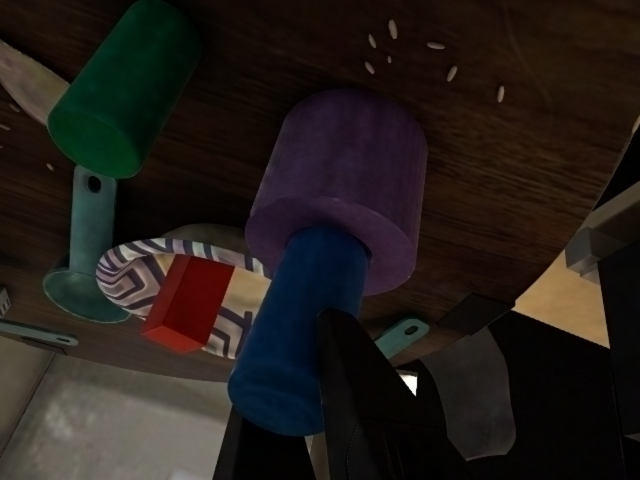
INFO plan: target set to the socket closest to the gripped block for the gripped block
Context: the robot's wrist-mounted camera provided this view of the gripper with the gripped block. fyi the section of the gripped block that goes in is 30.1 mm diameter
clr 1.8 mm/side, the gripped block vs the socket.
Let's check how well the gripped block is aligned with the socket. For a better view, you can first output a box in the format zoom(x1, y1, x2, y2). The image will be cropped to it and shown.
zoom(170, 100, 530, 460)
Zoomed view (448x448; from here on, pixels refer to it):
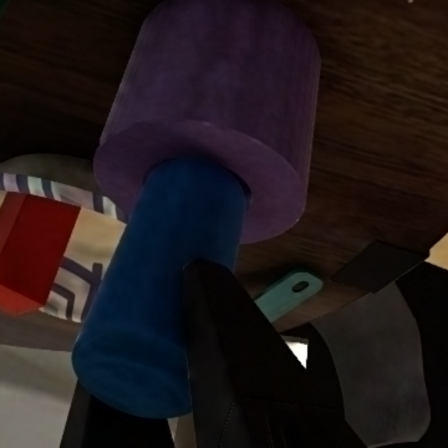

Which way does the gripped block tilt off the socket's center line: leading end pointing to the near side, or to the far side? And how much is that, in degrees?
20° to the far side

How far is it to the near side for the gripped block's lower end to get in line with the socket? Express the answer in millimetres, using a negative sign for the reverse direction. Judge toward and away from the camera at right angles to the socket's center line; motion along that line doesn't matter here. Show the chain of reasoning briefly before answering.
Leading end at [194, 199], socket at [196, 191]
Gap along the axis ≈ 6.7 mm
Pushed straight in, it lands at [198, 180]
Its miss has a component of 11.3 px to the near side
Scale that way ≈ 1.85 px/mm
Offset = 11.3 / 1.85 = 6.1 mm
=> -6.1

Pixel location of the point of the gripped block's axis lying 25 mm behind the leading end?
[176, 259]

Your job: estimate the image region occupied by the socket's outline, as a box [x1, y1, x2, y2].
[142, 157, 252, 221]

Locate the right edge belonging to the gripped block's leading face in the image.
[245, 212]

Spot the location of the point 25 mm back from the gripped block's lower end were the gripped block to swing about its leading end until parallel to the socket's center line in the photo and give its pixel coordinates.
[175, 278]
